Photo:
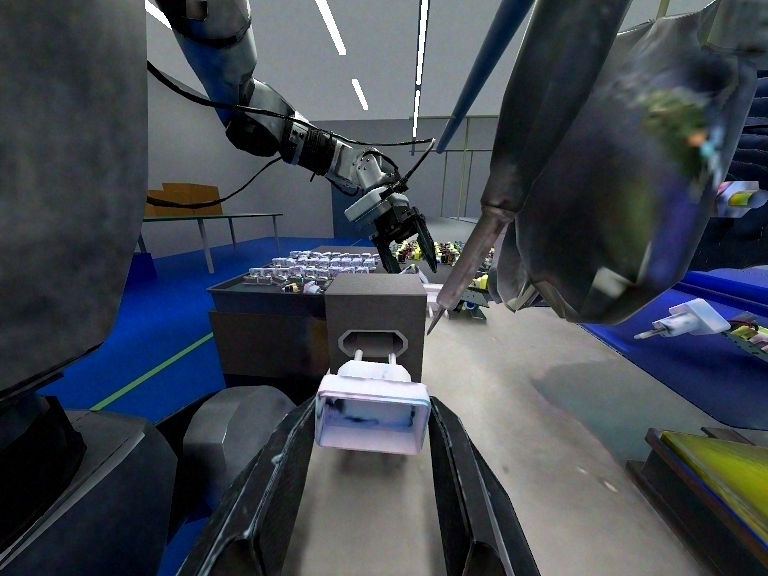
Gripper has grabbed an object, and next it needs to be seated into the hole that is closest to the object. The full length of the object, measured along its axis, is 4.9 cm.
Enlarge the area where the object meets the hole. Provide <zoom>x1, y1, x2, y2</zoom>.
<zoom>280, 320, 430, 470</zoom>
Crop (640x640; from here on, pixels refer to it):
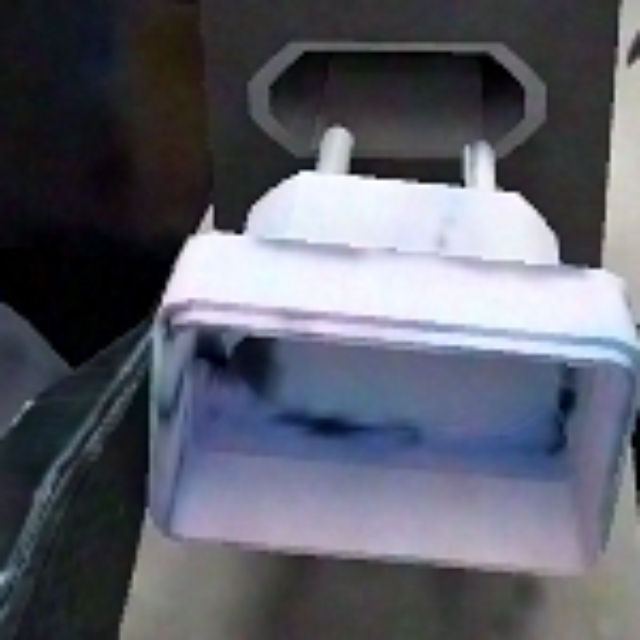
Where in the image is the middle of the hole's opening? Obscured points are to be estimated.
(397, 101)
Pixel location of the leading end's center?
(408, 139)
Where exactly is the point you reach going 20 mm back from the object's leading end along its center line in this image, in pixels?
(402, 239)
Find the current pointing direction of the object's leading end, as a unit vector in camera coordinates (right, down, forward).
[0.00, -0.32, 0.95]
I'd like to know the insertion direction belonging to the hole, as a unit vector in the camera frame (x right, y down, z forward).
[0.01, -0.32, 0.95]
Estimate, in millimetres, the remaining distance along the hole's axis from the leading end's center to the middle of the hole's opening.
9 mm
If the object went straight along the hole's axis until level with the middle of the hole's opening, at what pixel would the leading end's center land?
(411, 102)
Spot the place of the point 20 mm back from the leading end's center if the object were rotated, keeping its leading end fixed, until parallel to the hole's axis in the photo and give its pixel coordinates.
(401, 239)
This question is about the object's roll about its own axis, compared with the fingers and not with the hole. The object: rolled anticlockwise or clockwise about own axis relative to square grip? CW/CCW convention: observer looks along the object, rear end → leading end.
clockwise
